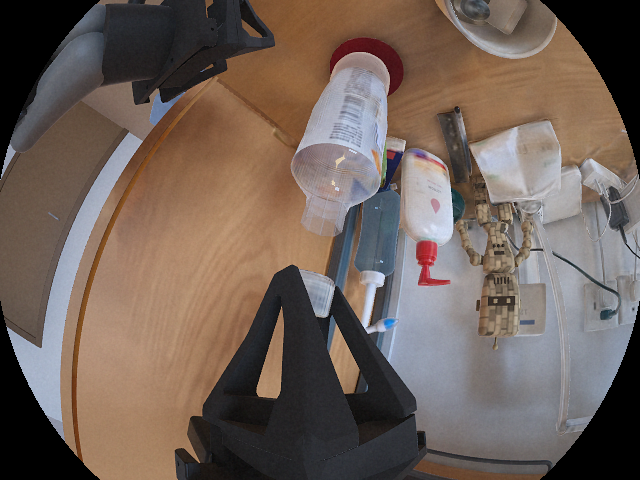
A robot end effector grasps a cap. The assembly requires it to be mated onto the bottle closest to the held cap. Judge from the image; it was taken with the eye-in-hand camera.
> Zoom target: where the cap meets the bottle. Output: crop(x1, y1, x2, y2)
crop(240, 180, 350, 290)
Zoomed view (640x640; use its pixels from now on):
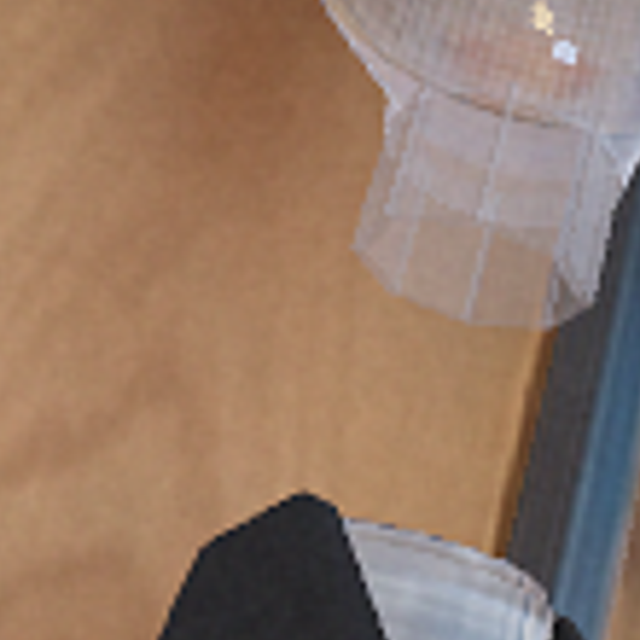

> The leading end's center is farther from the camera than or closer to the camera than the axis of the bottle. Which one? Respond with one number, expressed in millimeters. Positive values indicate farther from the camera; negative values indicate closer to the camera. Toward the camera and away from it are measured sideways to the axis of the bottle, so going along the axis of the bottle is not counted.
1.6

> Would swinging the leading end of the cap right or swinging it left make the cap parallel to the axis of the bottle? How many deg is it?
right, 1°

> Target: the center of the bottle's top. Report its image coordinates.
[471, 275]

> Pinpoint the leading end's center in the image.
[400, 561]

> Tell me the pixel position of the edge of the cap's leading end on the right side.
[545, 595]

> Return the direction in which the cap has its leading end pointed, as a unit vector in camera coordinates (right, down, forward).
[0.22, -0.90, 0.38]

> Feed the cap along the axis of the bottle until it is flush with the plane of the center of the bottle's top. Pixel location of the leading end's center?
[473, 283]
